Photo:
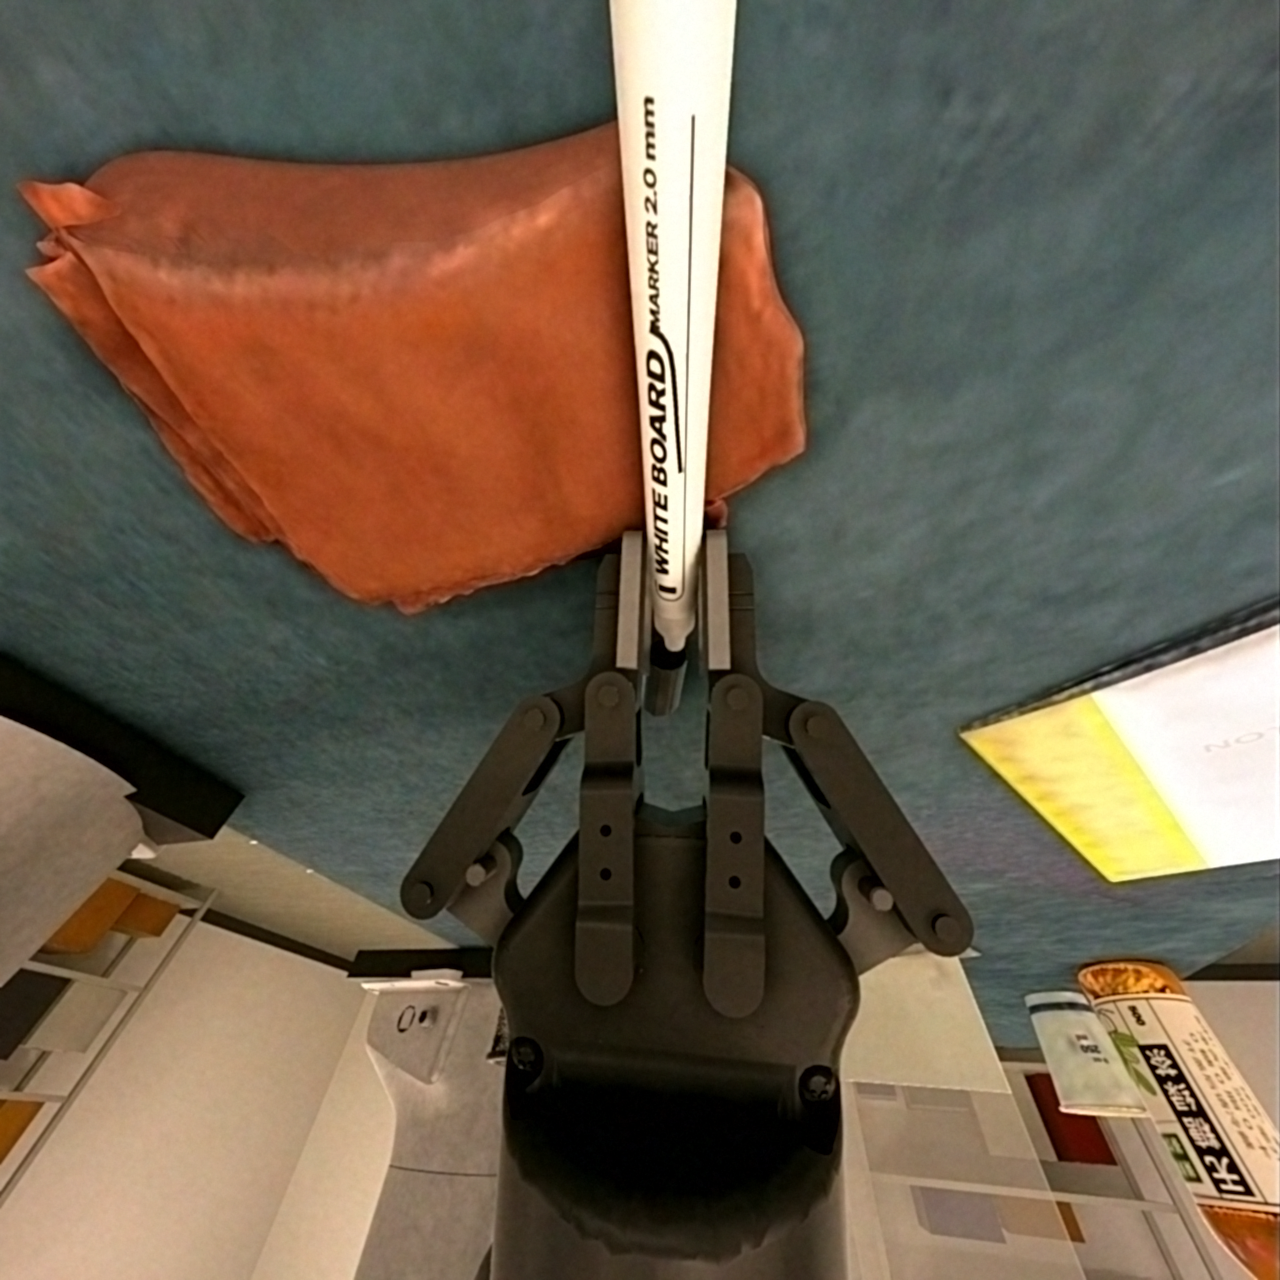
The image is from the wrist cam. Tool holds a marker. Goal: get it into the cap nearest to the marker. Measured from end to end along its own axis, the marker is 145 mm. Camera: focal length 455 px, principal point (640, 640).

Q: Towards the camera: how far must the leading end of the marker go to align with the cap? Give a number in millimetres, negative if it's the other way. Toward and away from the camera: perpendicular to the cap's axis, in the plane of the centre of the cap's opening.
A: -2.4

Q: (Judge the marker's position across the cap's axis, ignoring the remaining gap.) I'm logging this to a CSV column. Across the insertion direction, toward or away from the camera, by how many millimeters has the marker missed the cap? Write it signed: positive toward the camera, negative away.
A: 2.4

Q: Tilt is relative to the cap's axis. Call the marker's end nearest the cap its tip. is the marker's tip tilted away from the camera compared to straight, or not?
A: yes

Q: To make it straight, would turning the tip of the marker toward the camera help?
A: Yes

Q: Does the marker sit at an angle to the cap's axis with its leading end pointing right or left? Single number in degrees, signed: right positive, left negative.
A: +6

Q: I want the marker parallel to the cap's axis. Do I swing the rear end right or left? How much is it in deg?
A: 6 degrees right

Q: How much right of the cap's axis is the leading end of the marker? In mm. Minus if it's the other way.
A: +2.9

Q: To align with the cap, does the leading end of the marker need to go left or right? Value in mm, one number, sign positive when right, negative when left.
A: -2.9
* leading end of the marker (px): (674, 654)
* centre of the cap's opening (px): (666, 654)
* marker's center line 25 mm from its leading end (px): (674, 604)
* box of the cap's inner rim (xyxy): [648, 640, 684, 668]
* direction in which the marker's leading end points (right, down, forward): [0.06, 0.64, 0.77]
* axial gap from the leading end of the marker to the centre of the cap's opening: 3.5 mm
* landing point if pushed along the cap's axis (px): (673, 660)
